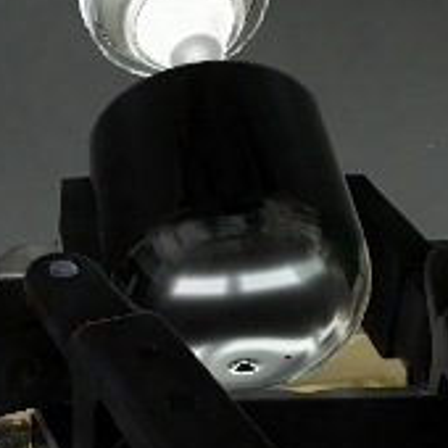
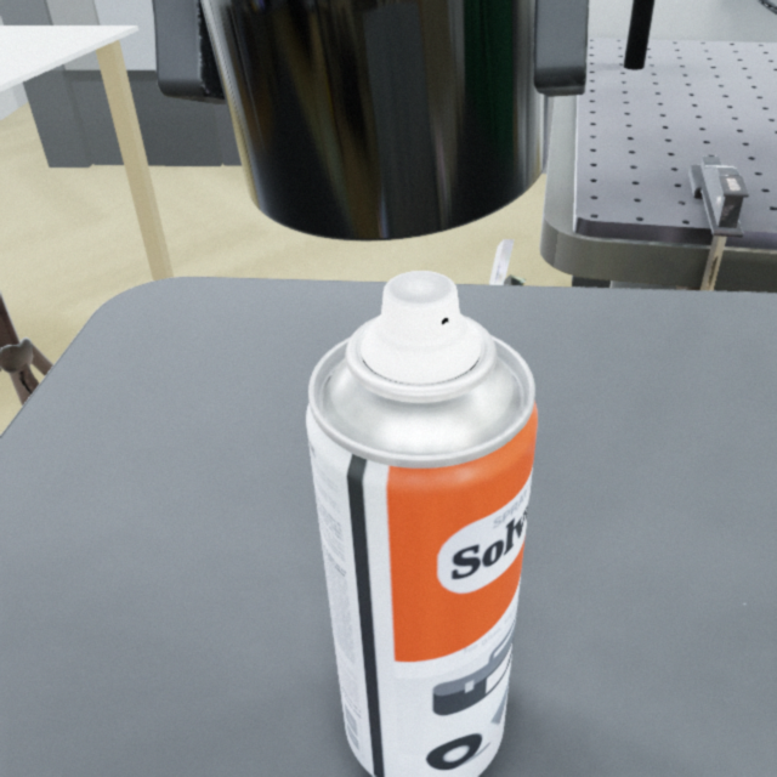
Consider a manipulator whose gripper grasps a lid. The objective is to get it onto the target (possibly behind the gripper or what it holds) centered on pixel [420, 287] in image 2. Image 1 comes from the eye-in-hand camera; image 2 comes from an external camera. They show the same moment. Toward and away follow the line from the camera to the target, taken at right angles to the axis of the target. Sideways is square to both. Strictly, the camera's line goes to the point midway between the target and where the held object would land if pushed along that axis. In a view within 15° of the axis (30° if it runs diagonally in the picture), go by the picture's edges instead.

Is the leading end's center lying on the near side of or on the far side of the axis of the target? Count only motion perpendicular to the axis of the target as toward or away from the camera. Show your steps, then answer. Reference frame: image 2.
Image 2: leading end at (395, 160), target at (420, 287)
Image 1: leading end at (204, 148), target at (196, 56)
Let g be the gap along the axis, d the offset away from image 2's camera, and s the offset to the right in image 2
s ≈ -4.3 mm
In image 2 it looks 22.3 mm out along the axis: 0.86 g + 0.51 d + 0.01 s = 22.3
In image 1 it looks 20.1 mm out along the axis: 0.61 g - 0.78 d + 0.13 s = 20.1
Solving: g = 28.5 mm, d = -4.2 mm
Final answer: near side

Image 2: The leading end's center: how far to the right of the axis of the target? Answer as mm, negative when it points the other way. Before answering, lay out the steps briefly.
Leading end at (395, 160), target at (420, 287)
Gap along the axis ≈ 28.5 mm
Pushed straight on, it lands at (399, 298)
Its miss has a component of 21.3 px left
Scale that way ≈ 4.97 px/mm
Offset = 21.3 / 4.97 = 4.3 mm
Final answer: -4.3

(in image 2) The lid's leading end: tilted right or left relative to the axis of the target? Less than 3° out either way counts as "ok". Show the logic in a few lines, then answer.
Leading end at (395, 160)
20 mm back along its center line: (381, 44)
If it were straight, that would be at (391, 40)
The difference has a component of 9.8 px left
At about 6.23 px/mm, that's 9.8 / 6.23 = 1.6 mm
Its tail end leans asin(1.6 / 20) = 5° that way, so its leading end points right
Final answer: right

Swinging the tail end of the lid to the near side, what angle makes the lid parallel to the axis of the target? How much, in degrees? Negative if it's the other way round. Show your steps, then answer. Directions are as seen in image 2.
Leading end at (395, 160)
20 mm back along its center line: (381, 44)
If it were straight, that would be at (391, 40)
The difference has a component of 2.8 px to the near side
At about 1.66 px/mm, that's 2.8 / 1.66 = 1.7 mm
Its tail end leans asin(1.7 / 20) = 5° that way, so its leading end points to the far side
Final answer: -5
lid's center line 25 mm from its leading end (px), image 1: (221, 239)
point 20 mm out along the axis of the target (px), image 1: (213, 106)
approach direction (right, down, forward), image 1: [-0.08, -0.66, 0.74]
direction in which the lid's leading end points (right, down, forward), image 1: [-0.02, -0.74, 0.68]
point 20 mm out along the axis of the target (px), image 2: (419, 194)
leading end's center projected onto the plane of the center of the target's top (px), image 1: (181, 73)

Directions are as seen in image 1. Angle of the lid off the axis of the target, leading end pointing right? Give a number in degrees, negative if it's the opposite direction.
5

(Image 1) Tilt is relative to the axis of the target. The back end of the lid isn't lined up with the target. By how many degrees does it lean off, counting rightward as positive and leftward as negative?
-5°
